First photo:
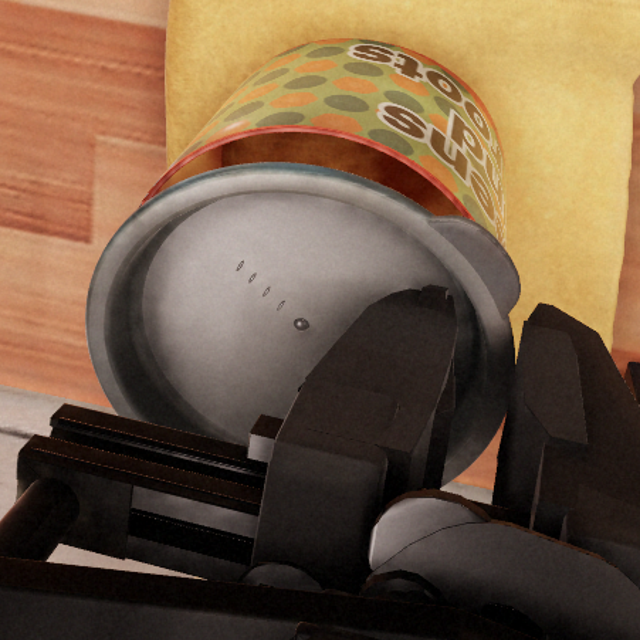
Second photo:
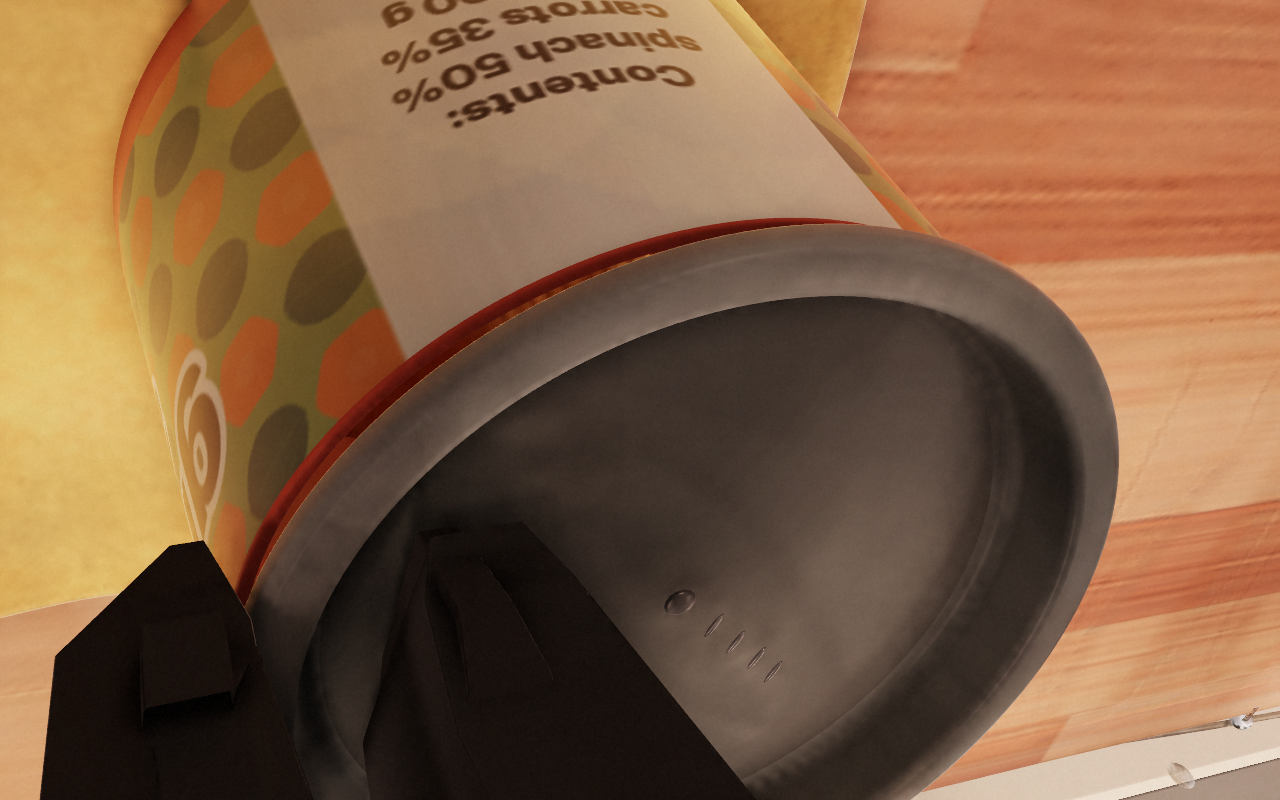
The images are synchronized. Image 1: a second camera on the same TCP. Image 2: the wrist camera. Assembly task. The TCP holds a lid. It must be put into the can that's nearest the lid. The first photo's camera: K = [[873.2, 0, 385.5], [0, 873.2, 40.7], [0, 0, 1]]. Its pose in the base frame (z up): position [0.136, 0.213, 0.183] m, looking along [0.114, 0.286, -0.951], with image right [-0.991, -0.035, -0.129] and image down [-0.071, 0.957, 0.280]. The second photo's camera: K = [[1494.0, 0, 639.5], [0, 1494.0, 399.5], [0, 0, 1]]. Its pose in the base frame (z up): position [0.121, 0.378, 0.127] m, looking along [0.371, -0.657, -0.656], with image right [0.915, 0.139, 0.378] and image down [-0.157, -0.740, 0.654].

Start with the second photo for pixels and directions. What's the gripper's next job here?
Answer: Swing the lid's back end 6 degrees away from the camera, pivoting on its leading end. Move the lid 1.5 mm away from the camera. Then push it straight in.
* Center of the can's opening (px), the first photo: [307, 308]
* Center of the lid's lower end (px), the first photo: [303, 329]
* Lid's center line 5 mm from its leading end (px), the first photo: [297, 351]
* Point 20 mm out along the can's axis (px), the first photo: [276, 390]
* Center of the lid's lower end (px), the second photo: [676, 586]
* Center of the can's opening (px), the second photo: [657, 569]
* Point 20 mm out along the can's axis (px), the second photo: [773, 788]
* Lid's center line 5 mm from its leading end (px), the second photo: [703, 633]
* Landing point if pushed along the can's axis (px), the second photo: [659, 554]
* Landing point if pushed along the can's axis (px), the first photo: [307, 317]
